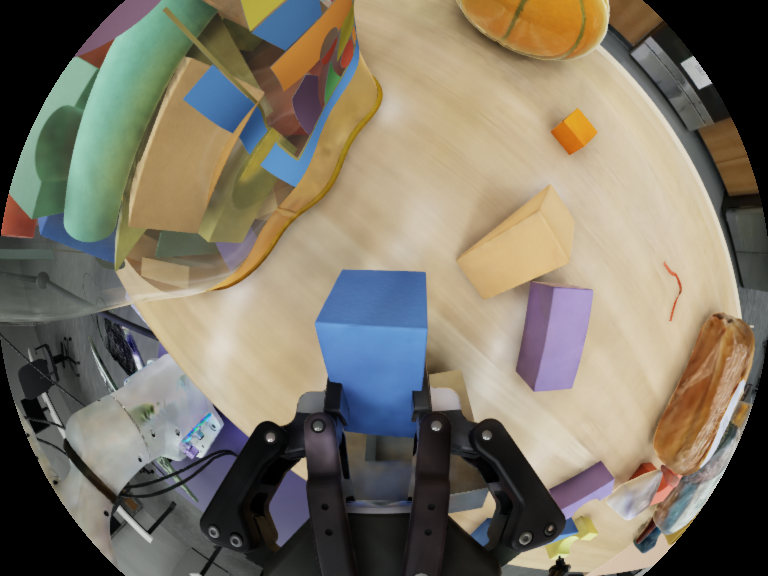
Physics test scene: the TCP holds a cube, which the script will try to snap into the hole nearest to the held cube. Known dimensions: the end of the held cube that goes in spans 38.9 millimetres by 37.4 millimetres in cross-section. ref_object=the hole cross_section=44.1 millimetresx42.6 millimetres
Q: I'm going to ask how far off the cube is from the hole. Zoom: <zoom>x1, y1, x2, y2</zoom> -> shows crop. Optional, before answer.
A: <zoom>230, 170, 530, 470</zoom>
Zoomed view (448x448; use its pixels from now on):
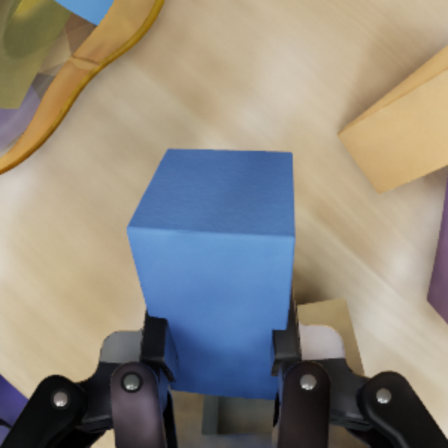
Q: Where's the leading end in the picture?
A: (229, 352)
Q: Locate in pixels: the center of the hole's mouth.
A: (257, 383)
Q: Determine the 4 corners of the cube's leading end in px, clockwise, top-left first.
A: (190, 309), (280, 315), (276, 401), (170, 391)
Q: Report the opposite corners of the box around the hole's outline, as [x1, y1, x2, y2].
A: [200, 334, 317, 435]
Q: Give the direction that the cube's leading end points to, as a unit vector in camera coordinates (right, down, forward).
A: [0.04, 0.85, 0.52]
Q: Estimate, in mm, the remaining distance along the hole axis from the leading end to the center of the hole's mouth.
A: 17.5 mm
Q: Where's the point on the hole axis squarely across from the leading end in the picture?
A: (249, 359)
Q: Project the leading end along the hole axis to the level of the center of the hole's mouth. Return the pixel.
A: (238, 377)
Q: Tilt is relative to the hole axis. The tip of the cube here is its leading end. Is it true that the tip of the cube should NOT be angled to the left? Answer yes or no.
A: yes
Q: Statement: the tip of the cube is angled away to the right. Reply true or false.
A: false
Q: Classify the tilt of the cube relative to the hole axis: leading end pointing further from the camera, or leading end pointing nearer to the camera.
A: Further
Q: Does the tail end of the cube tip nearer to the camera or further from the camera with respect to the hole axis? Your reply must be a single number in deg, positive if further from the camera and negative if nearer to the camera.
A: -5.9
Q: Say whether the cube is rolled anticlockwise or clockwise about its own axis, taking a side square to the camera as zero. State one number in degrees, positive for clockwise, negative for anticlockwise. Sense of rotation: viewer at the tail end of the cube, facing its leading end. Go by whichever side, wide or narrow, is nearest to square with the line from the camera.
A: +10.1
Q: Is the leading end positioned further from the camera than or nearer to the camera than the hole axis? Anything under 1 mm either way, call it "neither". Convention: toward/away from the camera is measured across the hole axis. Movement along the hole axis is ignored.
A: Further
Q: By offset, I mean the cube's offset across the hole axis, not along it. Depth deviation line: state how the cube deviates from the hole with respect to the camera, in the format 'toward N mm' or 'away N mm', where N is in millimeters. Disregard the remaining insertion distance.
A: away 6.1 mm
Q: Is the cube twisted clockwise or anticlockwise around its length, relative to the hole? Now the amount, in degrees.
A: 5.8° clockwise
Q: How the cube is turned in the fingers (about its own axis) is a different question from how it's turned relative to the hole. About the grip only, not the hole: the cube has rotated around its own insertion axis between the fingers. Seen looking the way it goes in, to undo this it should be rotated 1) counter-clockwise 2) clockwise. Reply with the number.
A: 1
